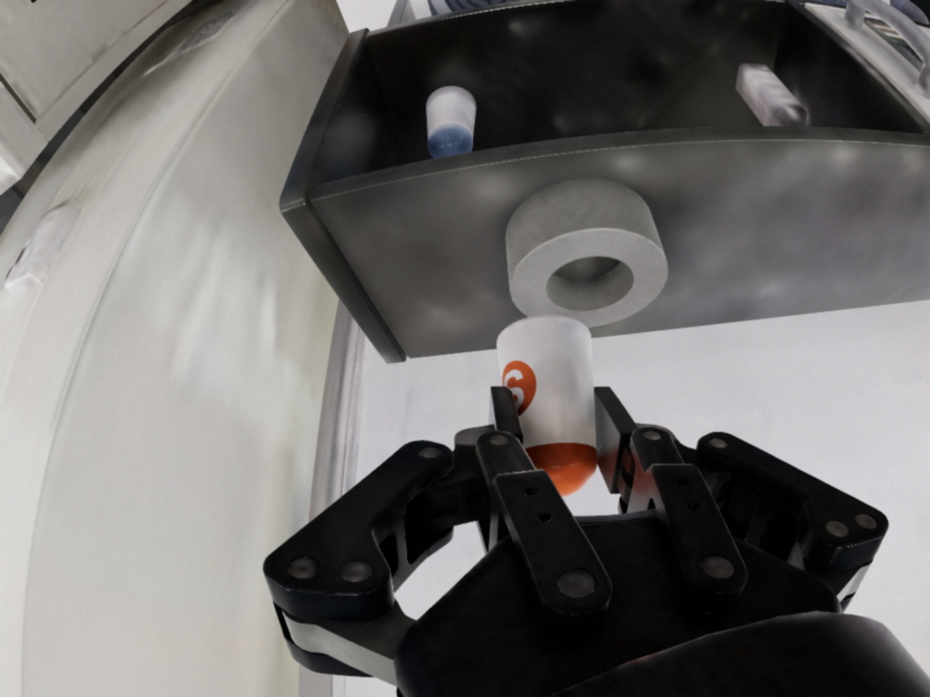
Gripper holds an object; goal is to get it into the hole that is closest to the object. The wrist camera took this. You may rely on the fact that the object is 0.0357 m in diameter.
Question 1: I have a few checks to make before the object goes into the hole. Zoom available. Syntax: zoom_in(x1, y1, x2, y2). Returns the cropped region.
zoom_in(390, 210, 740, 560)
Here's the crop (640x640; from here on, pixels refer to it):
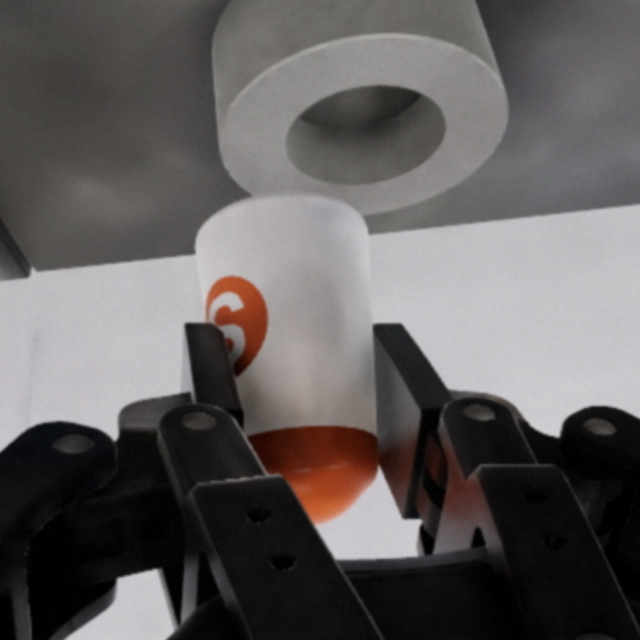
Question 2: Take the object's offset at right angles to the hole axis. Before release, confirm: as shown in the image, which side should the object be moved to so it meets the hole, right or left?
Right
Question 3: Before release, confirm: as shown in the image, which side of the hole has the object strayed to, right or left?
Left
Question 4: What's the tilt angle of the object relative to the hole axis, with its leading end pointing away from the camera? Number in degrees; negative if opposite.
-1
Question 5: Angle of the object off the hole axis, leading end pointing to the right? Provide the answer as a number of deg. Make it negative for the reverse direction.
0
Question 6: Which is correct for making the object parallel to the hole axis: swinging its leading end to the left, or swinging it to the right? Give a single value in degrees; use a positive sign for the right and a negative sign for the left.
0
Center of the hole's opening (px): (366, 138)
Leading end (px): (280, 234)
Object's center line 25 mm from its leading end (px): (291, 346)
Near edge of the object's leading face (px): (269, 188)
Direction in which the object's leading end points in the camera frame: [-0.01, -0.88, 0.48]
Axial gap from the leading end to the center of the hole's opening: 23.6 mm
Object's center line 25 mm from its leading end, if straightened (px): (291, 345)
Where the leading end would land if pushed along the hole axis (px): (271, 142)
